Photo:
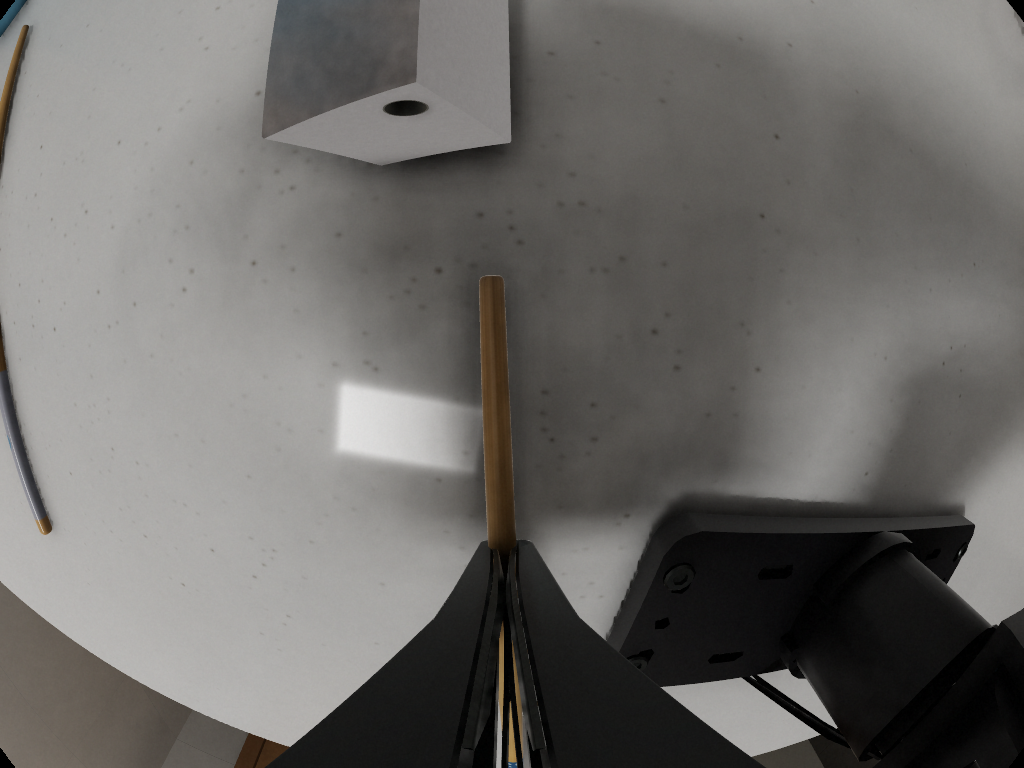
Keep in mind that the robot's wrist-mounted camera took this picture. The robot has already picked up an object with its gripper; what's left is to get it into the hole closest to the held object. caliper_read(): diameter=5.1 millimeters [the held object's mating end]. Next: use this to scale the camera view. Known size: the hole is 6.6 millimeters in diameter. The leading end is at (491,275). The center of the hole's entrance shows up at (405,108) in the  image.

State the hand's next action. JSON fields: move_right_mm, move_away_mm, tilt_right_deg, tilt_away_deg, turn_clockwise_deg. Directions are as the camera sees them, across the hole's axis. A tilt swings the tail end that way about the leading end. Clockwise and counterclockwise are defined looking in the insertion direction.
{"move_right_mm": -13.4, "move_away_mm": -6.4, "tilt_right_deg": -1, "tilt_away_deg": -2, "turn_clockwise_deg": 0}
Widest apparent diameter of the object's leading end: 25 px
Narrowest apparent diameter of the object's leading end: 1 px
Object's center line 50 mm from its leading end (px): (501,526)
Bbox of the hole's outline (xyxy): [384, 100, 426, 115]
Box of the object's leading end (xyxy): [478, 274, 503, 276]
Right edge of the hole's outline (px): (427,107)
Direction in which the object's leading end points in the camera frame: [-0.02, -0.95, -0.30]
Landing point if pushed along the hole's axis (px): (488,119)
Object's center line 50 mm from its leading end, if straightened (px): (499,532)
